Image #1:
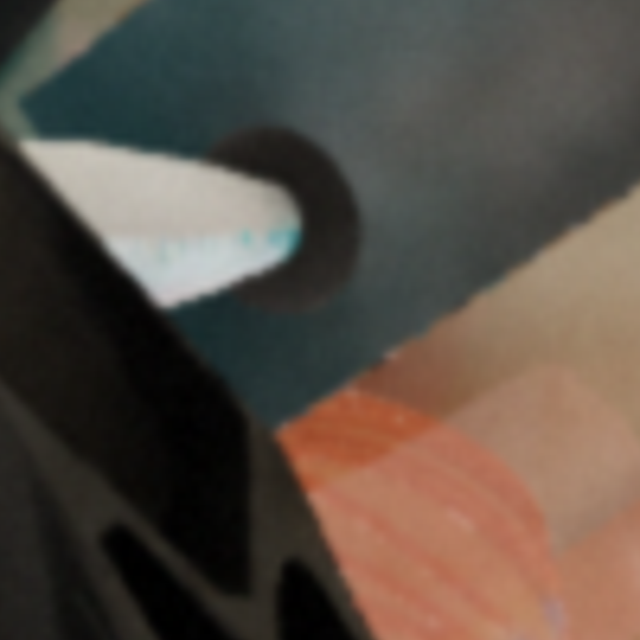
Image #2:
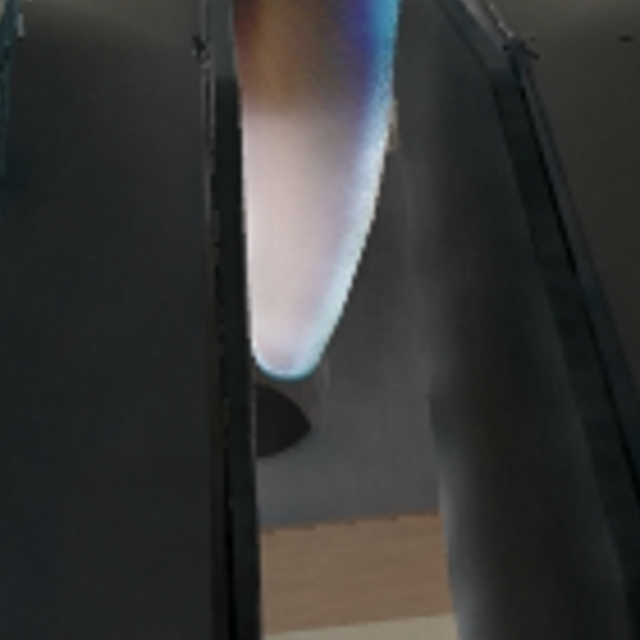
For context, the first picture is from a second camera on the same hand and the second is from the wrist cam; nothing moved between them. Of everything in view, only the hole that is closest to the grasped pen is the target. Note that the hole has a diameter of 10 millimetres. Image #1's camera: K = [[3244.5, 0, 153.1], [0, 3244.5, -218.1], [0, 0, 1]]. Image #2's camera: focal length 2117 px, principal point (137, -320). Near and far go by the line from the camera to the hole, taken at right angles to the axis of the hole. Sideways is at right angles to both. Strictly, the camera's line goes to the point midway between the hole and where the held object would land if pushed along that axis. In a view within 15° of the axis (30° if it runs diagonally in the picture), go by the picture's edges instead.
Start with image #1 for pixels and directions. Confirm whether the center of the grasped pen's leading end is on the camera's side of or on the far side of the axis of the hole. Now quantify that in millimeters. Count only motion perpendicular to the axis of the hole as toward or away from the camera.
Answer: camera's side, 2.3 mm
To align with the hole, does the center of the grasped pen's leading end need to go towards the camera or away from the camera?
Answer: away
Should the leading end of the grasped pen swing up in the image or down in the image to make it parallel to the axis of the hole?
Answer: up
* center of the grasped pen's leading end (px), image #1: (274, 223)
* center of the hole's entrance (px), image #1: (273, 220)
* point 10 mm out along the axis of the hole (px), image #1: (180, 273)
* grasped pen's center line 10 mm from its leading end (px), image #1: (160, 230)
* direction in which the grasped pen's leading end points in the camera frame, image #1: [0.57, 0.08, 0.82]
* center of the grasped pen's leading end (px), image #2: (286, 356)
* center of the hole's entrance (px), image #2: (246, 373)
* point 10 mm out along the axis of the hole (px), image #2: (247, 322)
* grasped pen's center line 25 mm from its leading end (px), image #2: (303, 99)
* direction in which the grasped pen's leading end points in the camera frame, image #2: [0.01, 0.74, 0.68]
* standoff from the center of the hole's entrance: 3.9 mm
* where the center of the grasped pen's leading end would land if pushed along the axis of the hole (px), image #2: (285, 375)
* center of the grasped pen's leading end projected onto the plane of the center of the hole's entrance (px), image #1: (308, 203)
